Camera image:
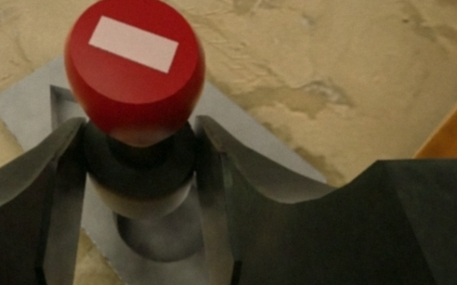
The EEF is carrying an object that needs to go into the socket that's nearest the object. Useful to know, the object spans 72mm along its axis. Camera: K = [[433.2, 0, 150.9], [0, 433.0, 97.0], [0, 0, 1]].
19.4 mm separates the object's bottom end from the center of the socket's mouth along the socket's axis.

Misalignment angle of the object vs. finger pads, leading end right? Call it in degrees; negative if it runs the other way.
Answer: +1

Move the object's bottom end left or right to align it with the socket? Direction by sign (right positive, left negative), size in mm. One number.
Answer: +4.6

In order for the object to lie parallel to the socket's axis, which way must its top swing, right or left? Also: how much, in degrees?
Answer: left, 3°

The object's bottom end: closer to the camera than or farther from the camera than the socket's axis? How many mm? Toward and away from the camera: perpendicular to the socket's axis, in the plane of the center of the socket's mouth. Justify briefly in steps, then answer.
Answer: Leading end at x=140, y=167, socket at x=162, y=209
Gap along the axis ≈ 19.4 mm
Pushed straight in, it lands at x=145, y=189
Its miss has a component of 23.4 px farther from the camera
Scale that way ≈ 2.42 px/mm
Offset = 23.4 / 2.42 = 9.7 mm
Answer: farther, 9.7 mm

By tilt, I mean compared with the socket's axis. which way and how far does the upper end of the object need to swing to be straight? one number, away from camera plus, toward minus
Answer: +5°

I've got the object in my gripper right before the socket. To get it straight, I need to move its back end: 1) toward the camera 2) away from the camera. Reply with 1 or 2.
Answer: 2
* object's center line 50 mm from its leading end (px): x=132, y=97
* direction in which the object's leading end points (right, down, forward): [0.02, 0.51, 0.86]
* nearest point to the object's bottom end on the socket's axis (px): x=158, y=189
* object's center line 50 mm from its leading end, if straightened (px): x=118, y=85
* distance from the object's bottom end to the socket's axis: 10.7 mm
